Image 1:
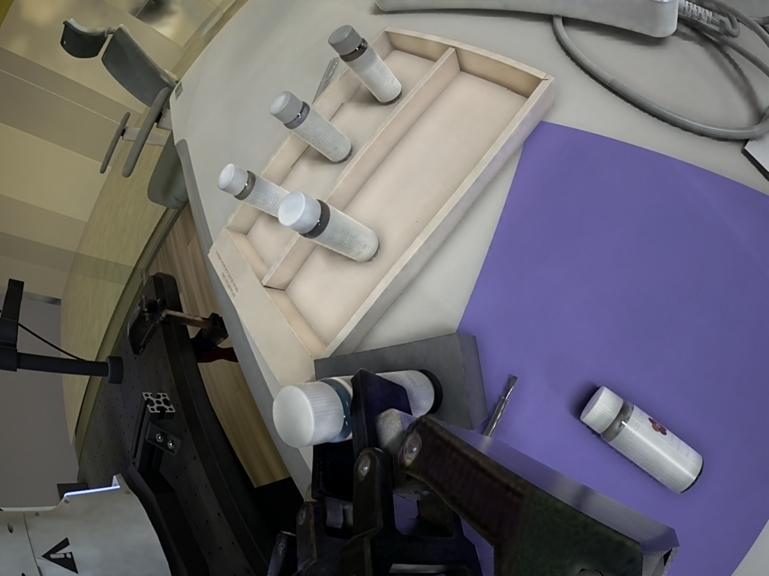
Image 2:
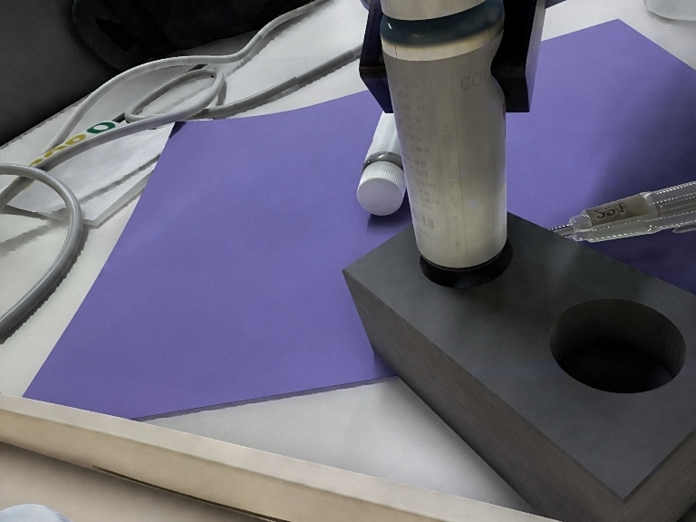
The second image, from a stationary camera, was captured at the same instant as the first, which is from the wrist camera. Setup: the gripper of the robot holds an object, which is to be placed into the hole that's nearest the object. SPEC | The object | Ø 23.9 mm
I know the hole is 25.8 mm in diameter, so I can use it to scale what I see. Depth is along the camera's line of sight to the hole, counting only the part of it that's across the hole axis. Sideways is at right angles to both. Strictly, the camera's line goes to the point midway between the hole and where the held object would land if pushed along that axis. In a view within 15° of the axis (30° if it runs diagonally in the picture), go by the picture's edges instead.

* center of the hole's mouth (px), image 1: (418,393)
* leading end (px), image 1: (414,393)
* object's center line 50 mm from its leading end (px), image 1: (348,407)
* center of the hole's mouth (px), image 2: (465,255)
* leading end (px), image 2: (461,243)
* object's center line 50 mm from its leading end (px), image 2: (444,69)
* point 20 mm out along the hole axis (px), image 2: (454,197)
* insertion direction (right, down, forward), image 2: [0.28, 0.75, 0.60]
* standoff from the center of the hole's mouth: 5 mm
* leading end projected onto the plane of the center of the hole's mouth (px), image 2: (463,256)
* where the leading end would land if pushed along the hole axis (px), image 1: (418,392)
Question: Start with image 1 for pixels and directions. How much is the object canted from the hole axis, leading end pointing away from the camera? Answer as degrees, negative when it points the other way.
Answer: -6.2
